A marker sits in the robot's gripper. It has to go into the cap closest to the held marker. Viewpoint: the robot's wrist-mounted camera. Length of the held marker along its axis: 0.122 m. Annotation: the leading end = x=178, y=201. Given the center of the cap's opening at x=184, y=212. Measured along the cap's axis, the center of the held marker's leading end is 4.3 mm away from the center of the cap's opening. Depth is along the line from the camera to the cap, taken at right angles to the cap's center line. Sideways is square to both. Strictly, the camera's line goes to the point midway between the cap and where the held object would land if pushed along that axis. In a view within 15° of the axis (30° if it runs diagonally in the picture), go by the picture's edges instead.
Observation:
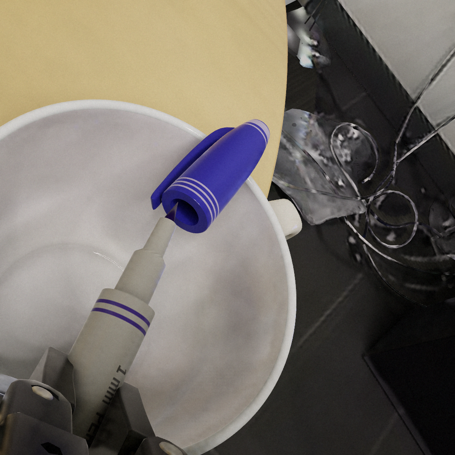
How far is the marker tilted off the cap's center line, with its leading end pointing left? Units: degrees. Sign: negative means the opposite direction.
15
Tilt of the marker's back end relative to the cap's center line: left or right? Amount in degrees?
Right, 15°
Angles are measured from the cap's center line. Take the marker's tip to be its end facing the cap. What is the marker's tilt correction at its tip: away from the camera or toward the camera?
The tip needs 5° away from the camera.
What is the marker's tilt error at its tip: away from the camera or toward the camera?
The tip is off by 5° toward the camera.
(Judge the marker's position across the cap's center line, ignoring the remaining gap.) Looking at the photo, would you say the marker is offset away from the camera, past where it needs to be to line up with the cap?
No
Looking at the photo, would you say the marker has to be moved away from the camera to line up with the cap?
Yes
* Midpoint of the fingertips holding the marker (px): x=72, y=403
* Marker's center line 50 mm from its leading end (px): x=103, y=353
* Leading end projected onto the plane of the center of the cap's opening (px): x=186, y=192
